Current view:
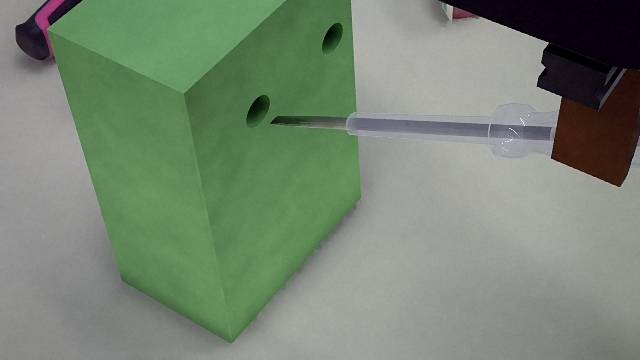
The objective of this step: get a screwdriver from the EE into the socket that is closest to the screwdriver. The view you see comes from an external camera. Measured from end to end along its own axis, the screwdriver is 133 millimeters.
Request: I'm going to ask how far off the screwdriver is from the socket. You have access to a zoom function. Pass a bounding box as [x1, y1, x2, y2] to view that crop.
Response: [200, 60, 390, 250]
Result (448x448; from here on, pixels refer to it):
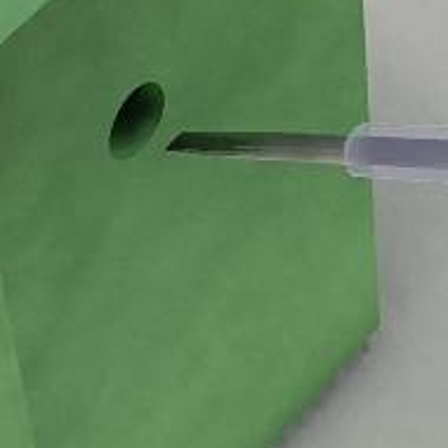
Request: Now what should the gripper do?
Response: Swing the screwdriver's back end 16° down in the image and 15° farther from the camera, pivoting on its leading end. Then slide it straight in.
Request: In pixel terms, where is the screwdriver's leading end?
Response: (174,141)
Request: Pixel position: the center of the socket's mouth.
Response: (137,122)
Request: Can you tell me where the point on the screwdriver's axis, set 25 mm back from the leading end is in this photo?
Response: (378,151)
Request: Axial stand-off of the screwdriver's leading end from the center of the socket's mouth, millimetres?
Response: 5 mm
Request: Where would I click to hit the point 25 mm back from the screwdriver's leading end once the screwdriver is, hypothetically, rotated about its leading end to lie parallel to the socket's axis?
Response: (387,239)
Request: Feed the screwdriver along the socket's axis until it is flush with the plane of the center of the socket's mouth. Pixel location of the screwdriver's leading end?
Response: (136,123)
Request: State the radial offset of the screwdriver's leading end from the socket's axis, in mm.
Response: 0 mm
